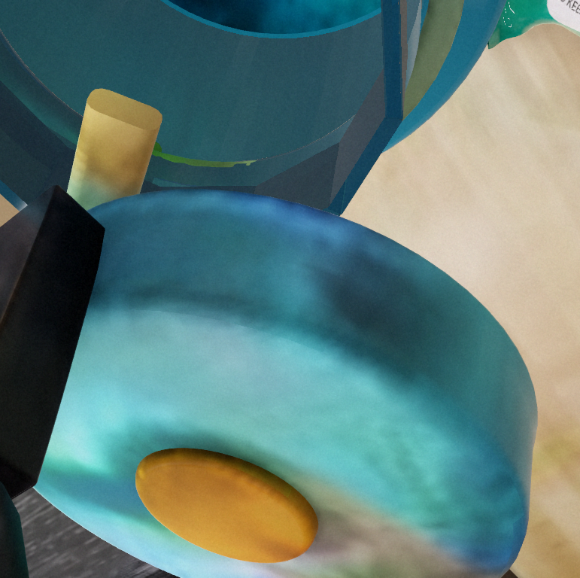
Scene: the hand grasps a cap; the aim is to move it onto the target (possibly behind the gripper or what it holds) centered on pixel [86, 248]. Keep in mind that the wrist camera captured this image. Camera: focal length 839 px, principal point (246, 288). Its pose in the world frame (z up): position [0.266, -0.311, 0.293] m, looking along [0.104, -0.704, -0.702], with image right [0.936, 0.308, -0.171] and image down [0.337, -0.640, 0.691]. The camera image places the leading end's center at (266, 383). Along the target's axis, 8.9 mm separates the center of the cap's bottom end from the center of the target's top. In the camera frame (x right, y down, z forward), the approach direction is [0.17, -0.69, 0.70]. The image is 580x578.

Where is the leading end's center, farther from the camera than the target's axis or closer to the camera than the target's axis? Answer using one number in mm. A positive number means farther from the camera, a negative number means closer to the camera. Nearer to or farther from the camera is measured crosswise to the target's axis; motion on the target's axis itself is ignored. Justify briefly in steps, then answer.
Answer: Leading end at (266, 383), target at (86, 248)
Gap along the axis ≈ 8.9 mm
Pushed straight on, it lands at (276, 334)
Its miss has a component of 24.3 px farther from the camera
Scale that way ≈ 4.95 px/mm
Offset = 24.3 / 4.95 = 4.9 mm
=> +4.9
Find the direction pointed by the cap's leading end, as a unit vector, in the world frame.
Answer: [0.08, 0.09, -0.99]
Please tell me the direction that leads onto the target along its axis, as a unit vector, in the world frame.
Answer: [0.00, 0.00, -1.00]
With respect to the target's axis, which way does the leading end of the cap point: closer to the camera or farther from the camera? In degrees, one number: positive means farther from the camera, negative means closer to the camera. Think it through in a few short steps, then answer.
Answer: If it were straight, the cap would be seen about 51° from end-on
It's seen about 56° from end-on
Its rear end leans 56 - 51 = 5° farther from the camera, so its leading end points closer to the camera
=> -5
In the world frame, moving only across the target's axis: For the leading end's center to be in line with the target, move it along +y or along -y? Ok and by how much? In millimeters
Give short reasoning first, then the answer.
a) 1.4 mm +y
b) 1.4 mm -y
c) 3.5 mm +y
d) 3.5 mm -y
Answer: Move right ≈ -28.6 mm, along [1.00, 0.05, 0.00]
Move farther from the camera ≈ -4.9 mm, along [0.05, -1.00, 0.00]
y: -28.6 × 0.05 + -4.9 × -1.0 = 3.5 mm
=> c
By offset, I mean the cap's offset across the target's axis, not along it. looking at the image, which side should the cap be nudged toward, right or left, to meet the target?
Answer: left
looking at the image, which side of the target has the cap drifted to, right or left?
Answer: right
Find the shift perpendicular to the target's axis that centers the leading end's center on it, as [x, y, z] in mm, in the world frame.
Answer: [-28.8, 3.6, 0.0]
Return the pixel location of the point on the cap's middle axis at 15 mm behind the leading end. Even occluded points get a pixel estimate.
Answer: (235, 479)
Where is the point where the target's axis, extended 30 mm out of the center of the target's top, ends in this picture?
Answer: (3, 427)
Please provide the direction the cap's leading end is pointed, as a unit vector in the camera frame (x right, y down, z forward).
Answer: [0.27, -0.72, 0.64]
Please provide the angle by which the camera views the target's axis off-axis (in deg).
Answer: 46
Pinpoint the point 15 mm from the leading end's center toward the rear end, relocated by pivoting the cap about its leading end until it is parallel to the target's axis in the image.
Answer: (247, 478)
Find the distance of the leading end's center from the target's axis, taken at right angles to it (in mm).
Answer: 29.0
